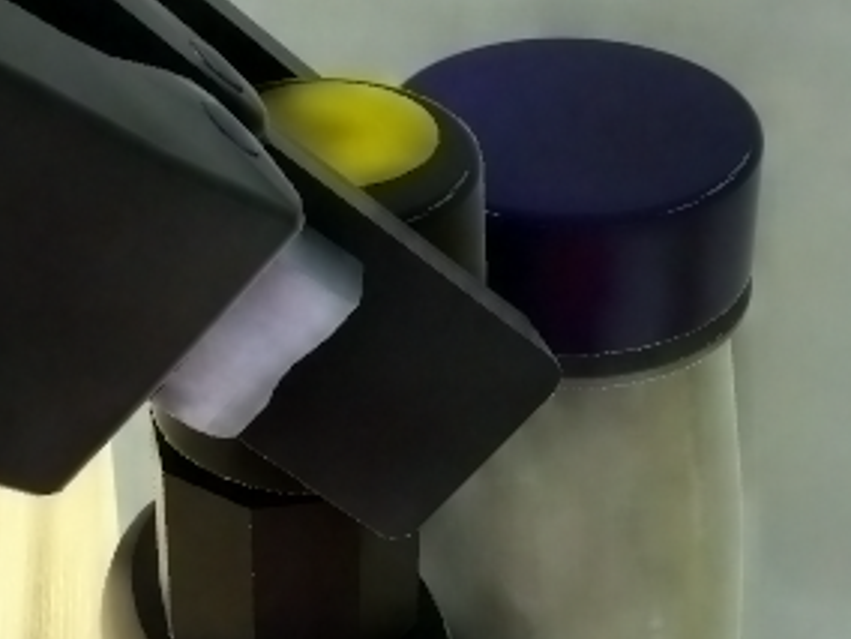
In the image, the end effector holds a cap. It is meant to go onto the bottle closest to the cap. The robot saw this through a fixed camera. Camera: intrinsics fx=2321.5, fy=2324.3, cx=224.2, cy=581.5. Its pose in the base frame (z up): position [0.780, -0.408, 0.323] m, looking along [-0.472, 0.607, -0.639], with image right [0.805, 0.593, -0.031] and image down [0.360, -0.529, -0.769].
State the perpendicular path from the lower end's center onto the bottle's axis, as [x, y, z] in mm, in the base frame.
[-2.0, -3.0, 0.0]

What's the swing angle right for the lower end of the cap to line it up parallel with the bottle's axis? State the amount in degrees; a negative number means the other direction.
+1

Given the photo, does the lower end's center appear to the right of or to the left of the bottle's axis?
Right

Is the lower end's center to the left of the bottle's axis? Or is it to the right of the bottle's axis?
Right
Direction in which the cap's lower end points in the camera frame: [0.02, 0.77, 0.63]

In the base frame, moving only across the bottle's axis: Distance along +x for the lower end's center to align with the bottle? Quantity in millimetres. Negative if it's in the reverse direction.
-2.0
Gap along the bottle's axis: 2.4 mm

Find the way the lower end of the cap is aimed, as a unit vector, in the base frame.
[-0.01, -0.01, -1.00]
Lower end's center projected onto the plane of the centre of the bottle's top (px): (318, 416)
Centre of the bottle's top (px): (283, 425)

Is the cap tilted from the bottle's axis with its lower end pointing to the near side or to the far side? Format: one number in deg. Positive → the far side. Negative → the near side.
0

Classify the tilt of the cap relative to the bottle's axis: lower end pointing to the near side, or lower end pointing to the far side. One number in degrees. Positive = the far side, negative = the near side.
0

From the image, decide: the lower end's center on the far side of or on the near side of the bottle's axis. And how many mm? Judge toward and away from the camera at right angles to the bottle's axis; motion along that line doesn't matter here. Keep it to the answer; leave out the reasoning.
1.3 mm to the far side

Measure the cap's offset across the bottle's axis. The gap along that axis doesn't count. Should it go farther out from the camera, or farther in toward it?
Farther in toward the camera, 1.3 mm.
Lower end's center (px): (318, 395)
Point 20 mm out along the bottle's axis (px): (280, 243)
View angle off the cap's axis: 55°
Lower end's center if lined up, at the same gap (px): (283, 403)
